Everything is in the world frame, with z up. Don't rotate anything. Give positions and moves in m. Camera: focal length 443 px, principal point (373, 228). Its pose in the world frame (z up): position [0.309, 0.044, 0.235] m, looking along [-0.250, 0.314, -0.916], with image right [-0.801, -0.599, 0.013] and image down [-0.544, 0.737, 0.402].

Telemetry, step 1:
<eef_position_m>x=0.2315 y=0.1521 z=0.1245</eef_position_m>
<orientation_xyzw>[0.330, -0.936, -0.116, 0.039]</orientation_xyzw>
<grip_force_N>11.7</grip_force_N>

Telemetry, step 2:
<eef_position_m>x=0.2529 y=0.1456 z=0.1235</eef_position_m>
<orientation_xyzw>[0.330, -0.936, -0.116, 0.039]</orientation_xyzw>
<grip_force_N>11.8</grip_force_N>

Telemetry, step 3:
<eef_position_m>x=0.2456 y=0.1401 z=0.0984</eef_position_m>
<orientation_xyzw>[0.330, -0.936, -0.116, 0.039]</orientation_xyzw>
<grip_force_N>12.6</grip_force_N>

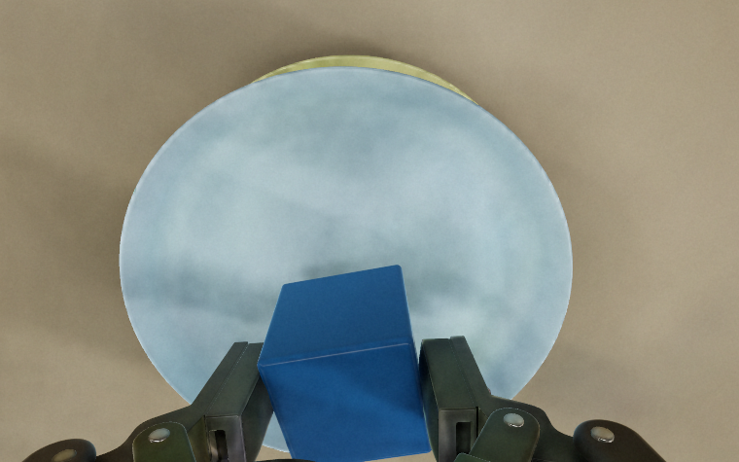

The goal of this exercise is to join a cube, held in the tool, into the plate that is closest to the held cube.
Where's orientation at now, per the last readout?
[0.330, -0.936, -0.116, 0.039]
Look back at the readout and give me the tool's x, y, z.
x=0.2456 y=0.1401 z=0.0984
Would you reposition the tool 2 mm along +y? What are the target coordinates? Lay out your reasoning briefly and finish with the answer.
Now at x=0.2456 y=0.1401 z=0.0984
Move by x=0.0000 y=0.0020 z=0.0000
x: 0.2456 + 0.0000 = 0.2456
y: 0.1401 + 0.0020 = 0.1421
z: 0.0984 + 0.0000 = 0.0984
Final answer: x=0.2456 y=0.1421 z=0.0984
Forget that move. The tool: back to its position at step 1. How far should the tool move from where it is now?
x=-0.0141 y=0.0120 z=0.0261
